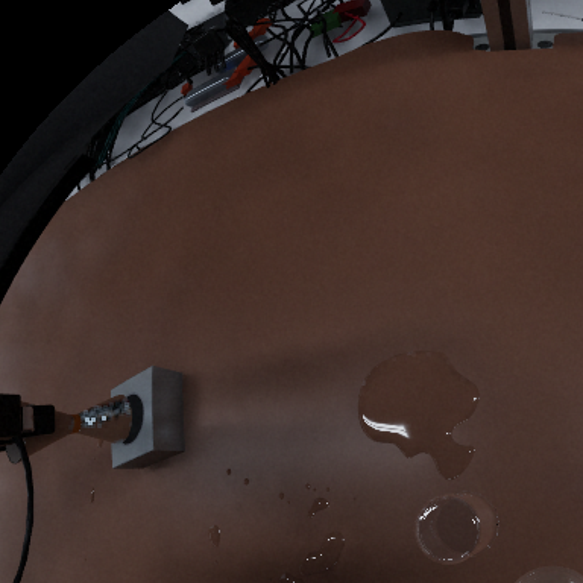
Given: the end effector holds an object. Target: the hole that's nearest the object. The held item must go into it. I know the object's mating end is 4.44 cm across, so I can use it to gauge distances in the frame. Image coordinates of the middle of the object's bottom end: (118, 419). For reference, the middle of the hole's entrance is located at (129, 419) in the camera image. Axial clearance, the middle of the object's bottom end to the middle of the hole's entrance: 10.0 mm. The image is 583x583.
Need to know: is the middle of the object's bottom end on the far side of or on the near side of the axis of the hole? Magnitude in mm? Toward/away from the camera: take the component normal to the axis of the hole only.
Hard to tell from this view: probably between 3.0 mm to the near side and 9.0 mm to the far side. I'd look again from closer, or from another side.
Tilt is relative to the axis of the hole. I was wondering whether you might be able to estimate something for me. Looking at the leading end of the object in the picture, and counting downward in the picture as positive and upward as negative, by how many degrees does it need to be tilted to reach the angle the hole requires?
+7.5°
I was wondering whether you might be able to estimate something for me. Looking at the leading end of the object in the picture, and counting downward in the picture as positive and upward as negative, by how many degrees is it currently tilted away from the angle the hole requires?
-7.5°
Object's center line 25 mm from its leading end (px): (98, 421)
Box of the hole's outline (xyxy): [116, 394, 143, 444]
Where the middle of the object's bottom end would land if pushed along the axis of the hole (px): (126, 420)
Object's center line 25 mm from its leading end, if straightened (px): (98, 417)
